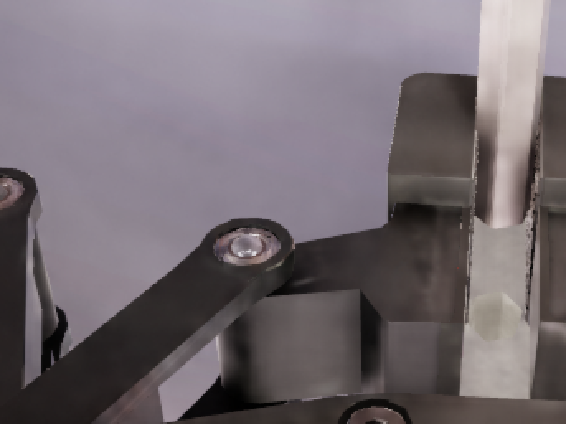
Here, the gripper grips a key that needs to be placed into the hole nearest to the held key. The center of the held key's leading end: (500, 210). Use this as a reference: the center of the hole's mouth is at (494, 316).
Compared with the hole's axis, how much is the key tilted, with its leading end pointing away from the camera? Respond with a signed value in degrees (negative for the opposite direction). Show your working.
If it were straight, the key would be seen about 30° from end-on
It's seen about 46° from end-on
Its tail end leans 46 - 30 = 16° away from the camera, so its leading end points towards the camera
So: -16

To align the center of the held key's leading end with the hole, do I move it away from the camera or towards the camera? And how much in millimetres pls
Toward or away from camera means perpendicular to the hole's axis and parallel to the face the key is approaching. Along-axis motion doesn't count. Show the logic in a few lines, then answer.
Leading end at (500, 210), hole at (494, 316)
Gap along the axis ≈ 34.1 mm
Pushed straight in, it lands at (489, 344)
Its miss has a component of 28.4 px towards the camera
Scale that way ≈ 7.22 px/mm
Offset = 28.4 / 7.22 = 3.9 mm
So: away, 3.9 mm

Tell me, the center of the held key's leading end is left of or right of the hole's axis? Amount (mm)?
left, 0.3 mm

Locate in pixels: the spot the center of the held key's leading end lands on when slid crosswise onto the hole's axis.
(506, 177)

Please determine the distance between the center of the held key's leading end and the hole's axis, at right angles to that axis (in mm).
3.9 mm
